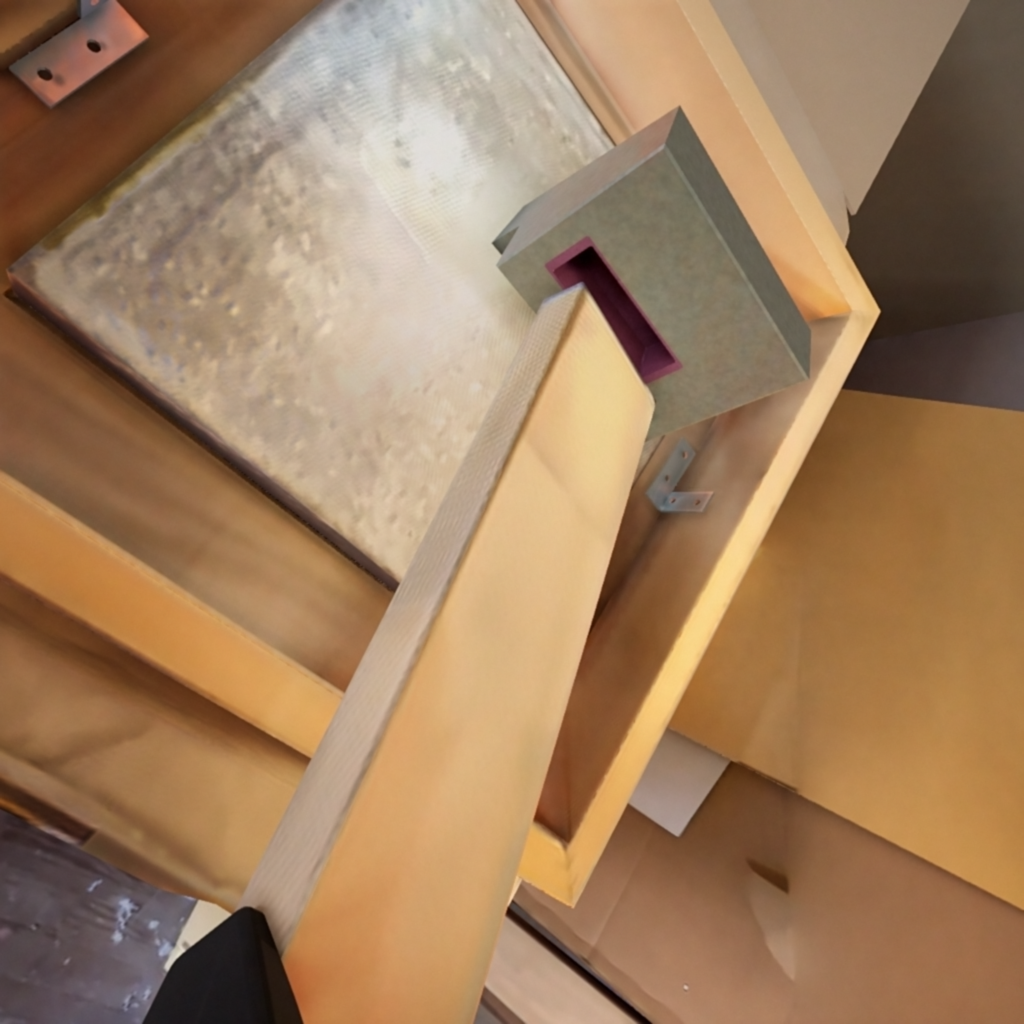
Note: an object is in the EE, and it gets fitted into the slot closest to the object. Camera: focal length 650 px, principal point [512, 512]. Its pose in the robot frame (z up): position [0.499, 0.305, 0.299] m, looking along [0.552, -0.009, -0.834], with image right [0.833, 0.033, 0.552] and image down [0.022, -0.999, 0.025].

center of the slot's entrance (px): [615, 317]
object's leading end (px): [602, 352]
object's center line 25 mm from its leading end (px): [582, 404]
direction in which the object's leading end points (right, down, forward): [0.31, -0.74, 0.59]
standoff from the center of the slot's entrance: 15 mm
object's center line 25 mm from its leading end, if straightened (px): [583, 404]
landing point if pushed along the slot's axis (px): [612, 323]
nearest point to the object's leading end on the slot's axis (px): [605, 346]
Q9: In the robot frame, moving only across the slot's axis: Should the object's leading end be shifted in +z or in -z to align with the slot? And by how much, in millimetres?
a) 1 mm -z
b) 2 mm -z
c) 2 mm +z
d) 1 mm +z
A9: c
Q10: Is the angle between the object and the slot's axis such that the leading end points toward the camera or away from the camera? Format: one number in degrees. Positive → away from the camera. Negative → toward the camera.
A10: -0.3
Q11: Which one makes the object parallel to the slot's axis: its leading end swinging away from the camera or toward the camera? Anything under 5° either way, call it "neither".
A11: neither
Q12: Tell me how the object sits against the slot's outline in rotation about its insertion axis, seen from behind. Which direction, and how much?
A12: Clockwise, 6.5 degrees
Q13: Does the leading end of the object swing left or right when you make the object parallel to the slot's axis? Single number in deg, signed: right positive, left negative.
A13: -0.5
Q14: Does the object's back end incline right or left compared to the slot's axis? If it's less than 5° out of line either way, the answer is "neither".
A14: neither
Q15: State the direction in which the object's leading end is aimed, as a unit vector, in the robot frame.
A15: [0.57, 0.75, -0.34]
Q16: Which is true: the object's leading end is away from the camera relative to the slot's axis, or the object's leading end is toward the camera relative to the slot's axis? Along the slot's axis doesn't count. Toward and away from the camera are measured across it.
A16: away
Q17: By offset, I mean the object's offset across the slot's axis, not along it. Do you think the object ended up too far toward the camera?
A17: No
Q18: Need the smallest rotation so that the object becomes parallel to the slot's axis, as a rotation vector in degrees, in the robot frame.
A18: [0, 0, 0]
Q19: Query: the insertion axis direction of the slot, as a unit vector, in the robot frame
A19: [0.56, 0.75, -0.35]
